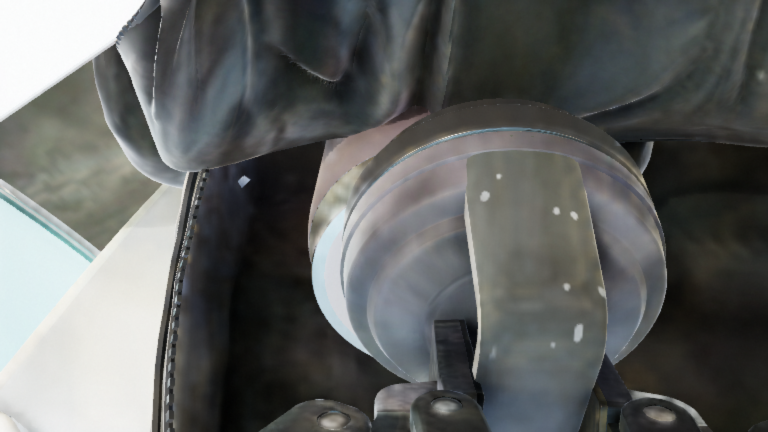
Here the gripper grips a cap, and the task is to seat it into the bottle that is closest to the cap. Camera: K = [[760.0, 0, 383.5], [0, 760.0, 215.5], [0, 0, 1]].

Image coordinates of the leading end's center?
[491, 211]
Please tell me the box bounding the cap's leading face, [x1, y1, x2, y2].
[360, 99, 626, 301]
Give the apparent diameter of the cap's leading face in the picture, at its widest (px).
267 px
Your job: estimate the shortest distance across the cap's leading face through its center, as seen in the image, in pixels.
201 px
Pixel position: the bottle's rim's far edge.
[446, 364]
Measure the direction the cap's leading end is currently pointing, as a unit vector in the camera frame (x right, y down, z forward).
[0.02, -0.65, 0.76]
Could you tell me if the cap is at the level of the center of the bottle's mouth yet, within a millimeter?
no
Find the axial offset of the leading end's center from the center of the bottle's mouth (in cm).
0.77 cm
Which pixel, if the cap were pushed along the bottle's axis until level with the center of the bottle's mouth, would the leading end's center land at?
[489, 194]
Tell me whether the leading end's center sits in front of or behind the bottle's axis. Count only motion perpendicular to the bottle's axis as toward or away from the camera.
in front
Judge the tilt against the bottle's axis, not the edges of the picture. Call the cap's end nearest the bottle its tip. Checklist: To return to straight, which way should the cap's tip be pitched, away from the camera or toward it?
The tip should be pitched 4° away from the camera.
